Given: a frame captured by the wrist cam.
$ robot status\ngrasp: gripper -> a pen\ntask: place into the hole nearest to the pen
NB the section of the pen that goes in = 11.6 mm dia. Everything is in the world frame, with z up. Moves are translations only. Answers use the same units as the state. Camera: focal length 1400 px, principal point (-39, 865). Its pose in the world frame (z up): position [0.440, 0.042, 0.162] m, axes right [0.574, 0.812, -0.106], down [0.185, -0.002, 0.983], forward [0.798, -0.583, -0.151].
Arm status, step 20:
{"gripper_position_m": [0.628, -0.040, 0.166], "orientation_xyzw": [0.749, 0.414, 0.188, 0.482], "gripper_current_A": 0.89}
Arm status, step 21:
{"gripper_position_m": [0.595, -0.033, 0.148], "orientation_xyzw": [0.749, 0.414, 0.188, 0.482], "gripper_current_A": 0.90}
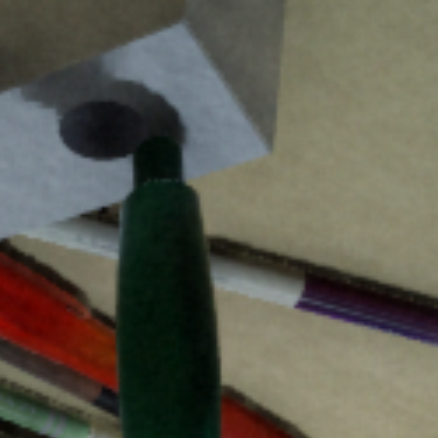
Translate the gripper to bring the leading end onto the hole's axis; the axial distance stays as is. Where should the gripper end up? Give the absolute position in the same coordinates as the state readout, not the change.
[0.590, -0.039, 0.148]

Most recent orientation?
[0.749, 0.414, 0.188, 0.482]

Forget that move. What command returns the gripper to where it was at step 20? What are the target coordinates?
[0.628, -0.040, 0.166]

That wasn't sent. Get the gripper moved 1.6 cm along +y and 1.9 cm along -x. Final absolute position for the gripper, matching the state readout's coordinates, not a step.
[0.576, -0.017, 0.148]
